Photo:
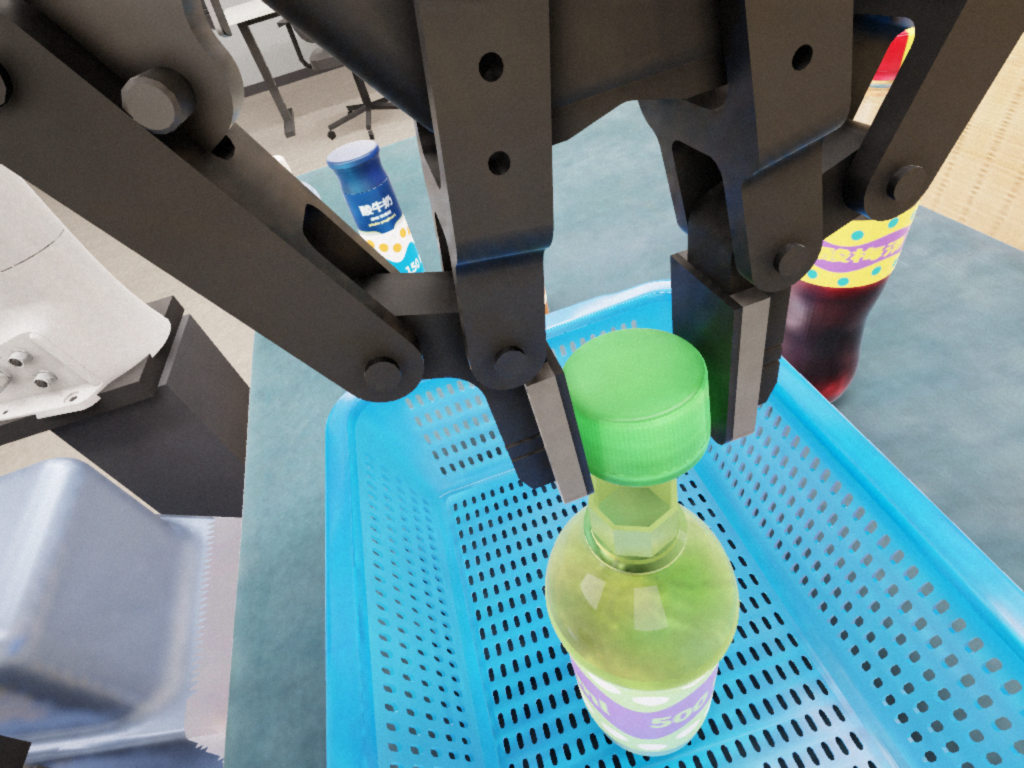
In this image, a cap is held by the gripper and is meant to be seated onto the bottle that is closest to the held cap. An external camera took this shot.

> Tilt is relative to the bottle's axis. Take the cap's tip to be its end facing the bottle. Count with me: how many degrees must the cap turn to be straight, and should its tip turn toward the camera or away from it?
3 degrees, away from the camera.
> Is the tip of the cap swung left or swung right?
It's swung right.
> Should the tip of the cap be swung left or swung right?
It should be swung left.
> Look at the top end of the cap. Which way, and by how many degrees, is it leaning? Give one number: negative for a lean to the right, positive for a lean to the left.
+3°
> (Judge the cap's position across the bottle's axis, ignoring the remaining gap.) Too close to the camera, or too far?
Too close.
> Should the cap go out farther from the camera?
Yes
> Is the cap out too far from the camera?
No
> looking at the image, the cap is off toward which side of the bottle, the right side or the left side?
the right side
